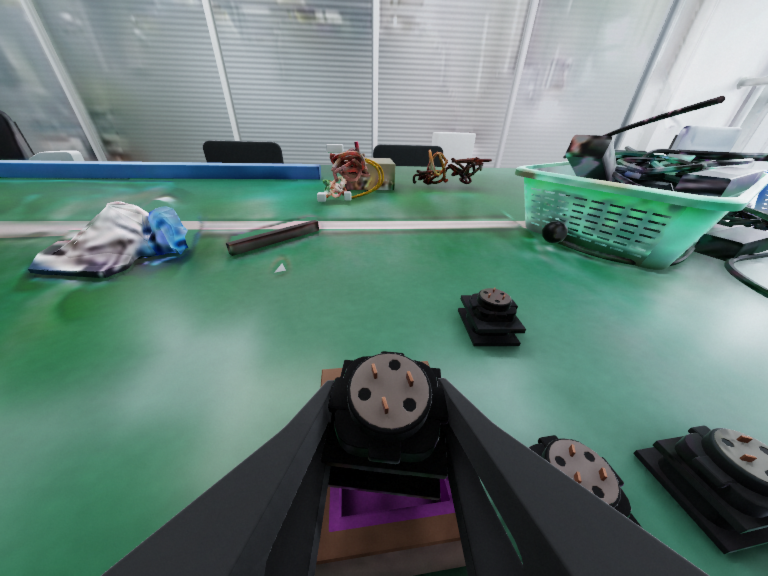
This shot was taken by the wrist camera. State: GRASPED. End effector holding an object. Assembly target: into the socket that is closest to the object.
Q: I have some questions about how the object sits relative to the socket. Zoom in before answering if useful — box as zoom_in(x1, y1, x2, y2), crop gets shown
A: zoom_in(240, 276, 540, 576)
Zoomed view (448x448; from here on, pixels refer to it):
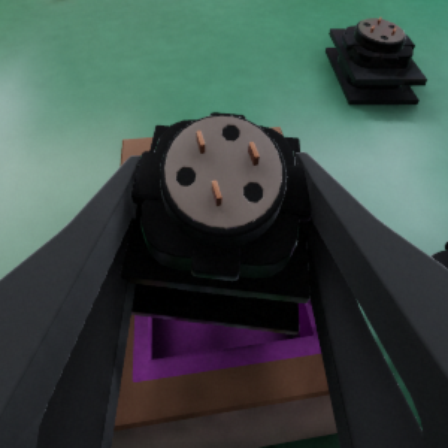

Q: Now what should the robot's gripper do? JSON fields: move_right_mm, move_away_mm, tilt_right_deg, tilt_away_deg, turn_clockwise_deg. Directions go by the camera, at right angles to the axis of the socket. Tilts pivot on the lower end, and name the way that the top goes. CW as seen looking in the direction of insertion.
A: {"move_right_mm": 0.8, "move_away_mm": 1.8, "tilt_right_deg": 0, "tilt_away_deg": 10, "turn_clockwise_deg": -13}

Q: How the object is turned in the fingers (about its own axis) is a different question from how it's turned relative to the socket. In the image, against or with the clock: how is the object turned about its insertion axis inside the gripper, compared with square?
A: with the clock

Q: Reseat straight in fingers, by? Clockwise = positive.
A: -7°

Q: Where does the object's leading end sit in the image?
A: (219, 228)

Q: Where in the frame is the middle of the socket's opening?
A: (220, 254)

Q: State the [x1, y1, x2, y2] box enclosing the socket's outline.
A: [147, 182, 314, 360]

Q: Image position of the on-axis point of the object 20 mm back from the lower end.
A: (221, 197)

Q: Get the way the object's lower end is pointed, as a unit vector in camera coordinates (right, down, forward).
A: [-0.02, 0.74, 0.67]

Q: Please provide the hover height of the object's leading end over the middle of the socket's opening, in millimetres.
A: 17.4 mm
